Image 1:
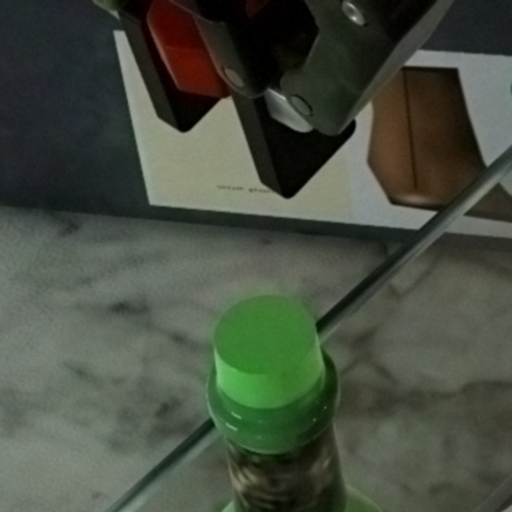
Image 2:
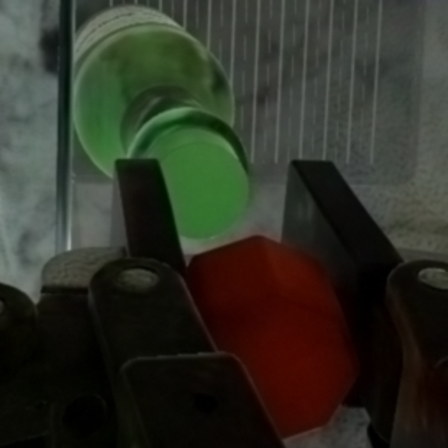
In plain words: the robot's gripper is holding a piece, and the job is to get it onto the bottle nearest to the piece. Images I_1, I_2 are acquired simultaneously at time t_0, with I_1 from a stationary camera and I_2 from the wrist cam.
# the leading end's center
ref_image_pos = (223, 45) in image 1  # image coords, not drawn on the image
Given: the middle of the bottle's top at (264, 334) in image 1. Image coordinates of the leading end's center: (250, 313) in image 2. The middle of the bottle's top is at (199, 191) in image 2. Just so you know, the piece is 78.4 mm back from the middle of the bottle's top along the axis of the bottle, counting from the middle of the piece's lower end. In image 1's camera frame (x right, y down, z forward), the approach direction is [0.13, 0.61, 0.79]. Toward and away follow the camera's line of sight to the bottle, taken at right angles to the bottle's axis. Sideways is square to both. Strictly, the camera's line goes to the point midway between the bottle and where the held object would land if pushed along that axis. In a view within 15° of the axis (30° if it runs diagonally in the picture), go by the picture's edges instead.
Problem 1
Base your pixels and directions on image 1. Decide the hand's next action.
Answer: Swing the piece's rear end 8.1° to the right and 6.9° away from the viewer, pivoting on its leading end. Move the piece 7 mm toward the viewer. Then push it straight on.
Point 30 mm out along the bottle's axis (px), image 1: (250, 240)
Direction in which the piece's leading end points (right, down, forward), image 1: [0.26, 0.48, 0.84]
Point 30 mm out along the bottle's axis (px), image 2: (224, 236)
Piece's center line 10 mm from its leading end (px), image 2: (265, 356)
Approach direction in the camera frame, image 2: [-0.04, -0.15, 0.99]
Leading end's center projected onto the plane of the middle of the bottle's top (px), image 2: (175, 168)
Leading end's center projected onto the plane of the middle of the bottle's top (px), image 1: (262, 307)

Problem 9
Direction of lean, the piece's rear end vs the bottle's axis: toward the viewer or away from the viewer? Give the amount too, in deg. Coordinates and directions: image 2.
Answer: 9.3° away

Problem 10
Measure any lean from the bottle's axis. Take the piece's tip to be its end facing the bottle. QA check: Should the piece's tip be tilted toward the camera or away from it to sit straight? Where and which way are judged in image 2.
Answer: The tip should be tilted 9.3° away from the camera.

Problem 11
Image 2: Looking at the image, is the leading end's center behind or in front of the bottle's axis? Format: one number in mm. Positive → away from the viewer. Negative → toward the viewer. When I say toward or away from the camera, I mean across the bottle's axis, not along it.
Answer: -7

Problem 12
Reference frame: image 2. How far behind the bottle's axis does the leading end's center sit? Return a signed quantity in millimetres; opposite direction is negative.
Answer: -7
